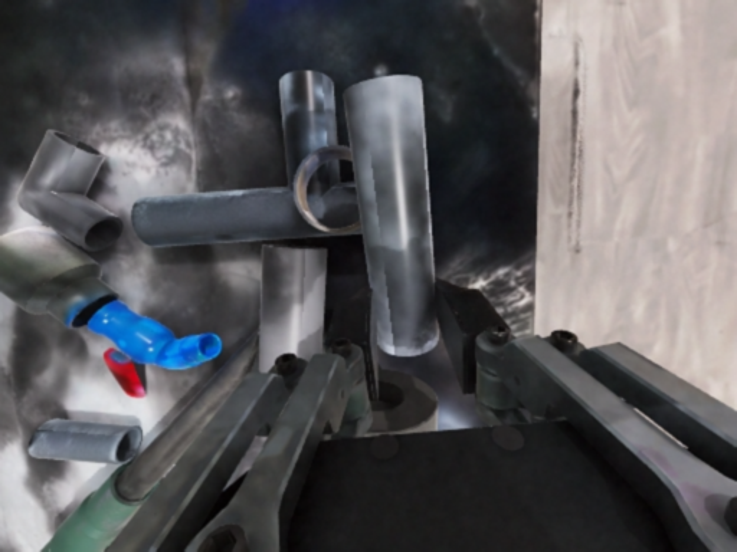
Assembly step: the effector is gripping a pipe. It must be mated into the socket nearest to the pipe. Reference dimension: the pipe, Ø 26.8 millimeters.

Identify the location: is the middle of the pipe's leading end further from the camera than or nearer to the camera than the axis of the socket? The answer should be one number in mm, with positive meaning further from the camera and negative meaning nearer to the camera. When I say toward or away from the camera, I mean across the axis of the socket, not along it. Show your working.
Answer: Leading end at (407, 339), socket at (375, 394)
Gap along the axis ≈ 29.4 mm
Pushed straight in, it lands at (406, 401)
Its miss has a component of 5.6 px nearer to the camera
Scale that way ≈ 1.12 px/mm
Offset = 5.6 / 1.12 = 5.0 mm
Answer: -5.0

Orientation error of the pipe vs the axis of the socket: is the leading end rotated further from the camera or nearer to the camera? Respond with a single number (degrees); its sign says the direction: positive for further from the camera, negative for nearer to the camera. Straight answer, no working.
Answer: +12

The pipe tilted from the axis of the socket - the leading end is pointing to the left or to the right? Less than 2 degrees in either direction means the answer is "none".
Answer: Right

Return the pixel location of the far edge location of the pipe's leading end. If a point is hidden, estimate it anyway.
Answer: (405, 324)

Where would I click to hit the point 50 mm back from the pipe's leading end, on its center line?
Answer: (396, 227)

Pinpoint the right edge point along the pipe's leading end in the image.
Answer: (438, 336)

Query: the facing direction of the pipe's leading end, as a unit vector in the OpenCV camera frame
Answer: [0.13, 0.94, 0.32]

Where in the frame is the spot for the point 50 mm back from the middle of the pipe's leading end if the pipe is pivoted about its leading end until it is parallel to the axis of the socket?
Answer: (410, 225)
